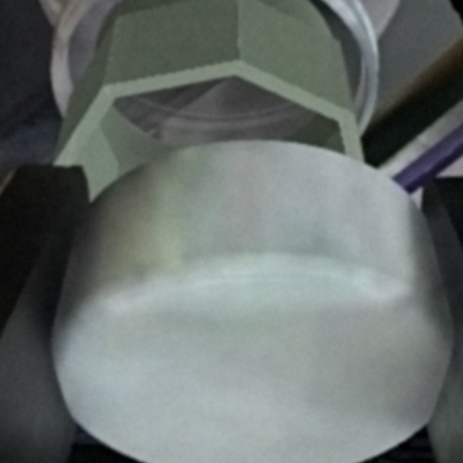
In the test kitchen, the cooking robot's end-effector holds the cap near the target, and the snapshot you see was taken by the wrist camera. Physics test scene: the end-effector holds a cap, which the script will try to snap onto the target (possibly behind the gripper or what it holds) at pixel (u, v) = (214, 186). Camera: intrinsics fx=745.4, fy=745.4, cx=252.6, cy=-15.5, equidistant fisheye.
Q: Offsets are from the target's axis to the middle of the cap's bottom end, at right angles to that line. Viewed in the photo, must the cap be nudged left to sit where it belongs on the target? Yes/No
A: Yes
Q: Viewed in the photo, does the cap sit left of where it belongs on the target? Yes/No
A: No
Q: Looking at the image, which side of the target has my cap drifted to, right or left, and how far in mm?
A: Right, 4 mm
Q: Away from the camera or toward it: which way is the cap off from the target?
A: away
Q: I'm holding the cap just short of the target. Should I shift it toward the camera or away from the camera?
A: I should shift it toward the camera.
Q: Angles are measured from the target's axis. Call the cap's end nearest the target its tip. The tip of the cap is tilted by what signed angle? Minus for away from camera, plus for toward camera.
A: -5°
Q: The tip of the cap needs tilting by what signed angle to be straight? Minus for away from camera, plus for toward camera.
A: +5°
